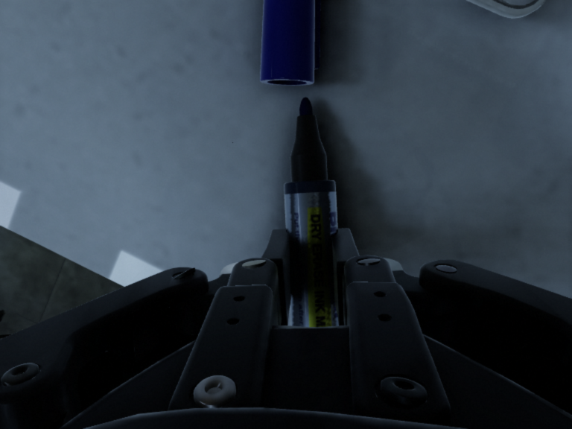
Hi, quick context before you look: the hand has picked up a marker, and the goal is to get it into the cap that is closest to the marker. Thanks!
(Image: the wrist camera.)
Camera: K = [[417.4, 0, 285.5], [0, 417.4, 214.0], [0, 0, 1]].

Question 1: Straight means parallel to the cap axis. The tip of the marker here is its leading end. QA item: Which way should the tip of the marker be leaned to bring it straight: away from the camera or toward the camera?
The tip should be leaned 10° toward the camera.
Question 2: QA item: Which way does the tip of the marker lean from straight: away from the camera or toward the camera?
The tip leans 10° away from the camera.
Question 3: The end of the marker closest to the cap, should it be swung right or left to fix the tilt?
It should be swung right.
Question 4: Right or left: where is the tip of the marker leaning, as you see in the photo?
left
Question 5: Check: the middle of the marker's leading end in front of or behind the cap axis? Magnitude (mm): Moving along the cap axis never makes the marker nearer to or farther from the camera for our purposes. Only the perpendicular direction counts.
Unclear from this view: somewhere between 2.0 mm in front and 10.0 mm behind. I'd look again from closer, or from another side.
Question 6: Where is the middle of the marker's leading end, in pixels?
[305, 97]
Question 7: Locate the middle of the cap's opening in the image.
[287, 82]
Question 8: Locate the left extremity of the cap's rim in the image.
[267, 82]
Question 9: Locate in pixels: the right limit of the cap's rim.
[306, 83]
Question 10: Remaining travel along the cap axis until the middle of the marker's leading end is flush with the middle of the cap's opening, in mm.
4.2 mm
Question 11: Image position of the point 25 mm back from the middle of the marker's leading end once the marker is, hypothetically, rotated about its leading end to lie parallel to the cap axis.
[302, 167]
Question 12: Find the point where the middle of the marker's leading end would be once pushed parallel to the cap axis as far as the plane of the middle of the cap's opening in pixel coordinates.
[305, 84]
